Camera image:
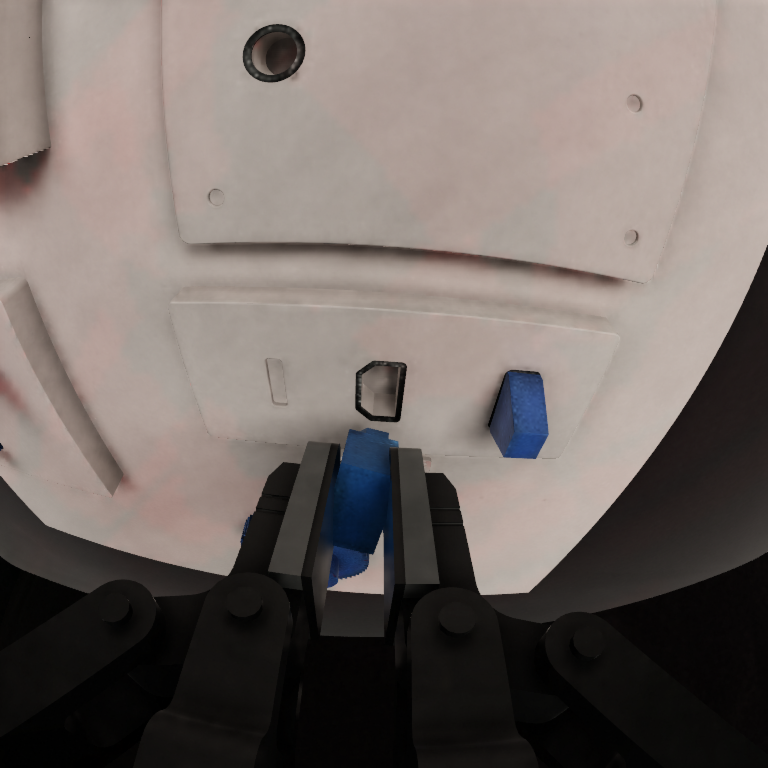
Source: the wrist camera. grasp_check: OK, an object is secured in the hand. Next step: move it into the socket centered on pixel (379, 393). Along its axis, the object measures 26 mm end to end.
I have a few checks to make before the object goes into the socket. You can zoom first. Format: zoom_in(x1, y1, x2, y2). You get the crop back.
zoom_in(200, 280, 500, 580)
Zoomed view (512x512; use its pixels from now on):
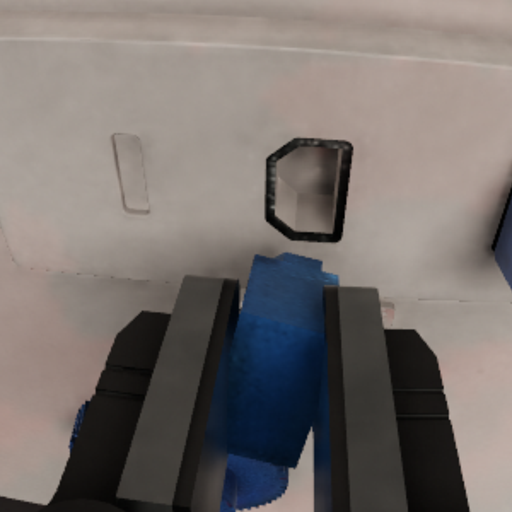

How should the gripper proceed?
Tilt the object's tail end 25 degrees farther from the camera, pivoting on its leading end. Move the object 2.4 mm right and 13.0 mm closer to the camera. Then push it straight in.

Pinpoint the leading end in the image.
[282, 301]

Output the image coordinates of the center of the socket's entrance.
[306, 193]

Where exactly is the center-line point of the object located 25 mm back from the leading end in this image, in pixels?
[272, 390]

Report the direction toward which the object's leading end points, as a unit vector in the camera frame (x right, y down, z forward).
[0.00, -0.28, 0.96]

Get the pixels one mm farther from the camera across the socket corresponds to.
4.8

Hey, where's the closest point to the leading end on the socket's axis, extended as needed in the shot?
[302, 246]

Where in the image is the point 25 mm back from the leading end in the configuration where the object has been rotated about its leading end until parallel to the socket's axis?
[270, 444]

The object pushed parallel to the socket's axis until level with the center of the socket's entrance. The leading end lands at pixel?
[286, 248]
